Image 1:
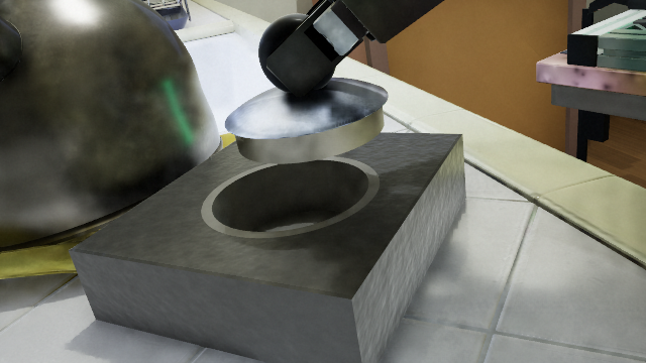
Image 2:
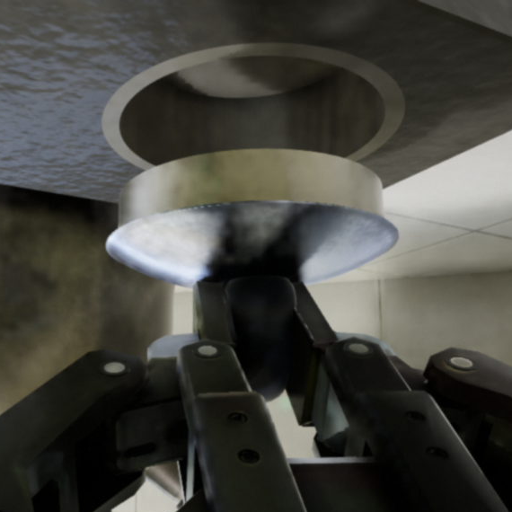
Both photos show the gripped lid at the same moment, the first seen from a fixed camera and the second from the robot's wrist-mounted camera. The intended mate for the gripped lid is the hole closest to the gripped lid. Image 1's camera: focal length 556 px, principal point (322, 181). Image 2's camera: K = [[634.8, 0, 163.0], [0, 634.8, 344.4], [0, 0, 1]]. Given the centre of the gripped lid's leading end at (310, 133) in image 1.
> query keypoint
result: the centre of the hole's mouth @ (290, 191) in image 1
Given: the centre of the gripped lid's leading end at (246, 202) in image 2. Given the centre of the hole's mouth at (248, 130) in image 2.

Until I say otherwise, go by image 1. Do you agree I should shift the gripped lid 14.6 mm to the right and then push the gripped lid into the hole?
Not yet. That move goes the wrong way. Move the gripped lid 14.6 mm to the left. Then slide it straight in.
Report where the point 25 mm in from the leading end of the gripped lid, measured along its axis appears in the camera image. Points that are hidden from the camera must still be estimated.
(300, 80)
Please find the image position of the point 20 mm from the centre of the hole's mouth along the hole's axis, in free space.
(282, 153)
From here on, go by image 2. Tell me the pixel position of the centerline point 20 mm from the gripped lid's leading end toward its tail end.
(247, 276)
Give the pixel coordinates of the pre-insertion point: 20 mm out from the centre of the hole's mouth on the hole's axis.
(248, 196)
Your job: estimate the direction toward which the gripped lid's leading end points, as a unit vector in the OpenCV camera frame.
[0.00, -0.99, 0.11]
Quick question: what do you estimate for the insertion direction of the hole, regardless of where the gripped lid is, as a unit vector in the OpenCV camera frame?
[0.01, -0.99, 0.13]
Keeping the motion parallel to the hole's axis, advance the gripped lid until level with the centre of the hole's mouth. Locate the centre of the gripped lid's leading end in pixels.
(246, 106)
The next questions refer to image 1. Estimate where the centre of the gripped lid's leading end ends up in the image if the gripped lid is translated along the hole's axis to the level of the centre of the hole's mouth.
(320, 185)
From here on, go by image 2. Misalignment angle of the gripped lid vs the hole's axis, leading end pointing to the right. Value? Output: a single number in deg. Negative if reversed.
0
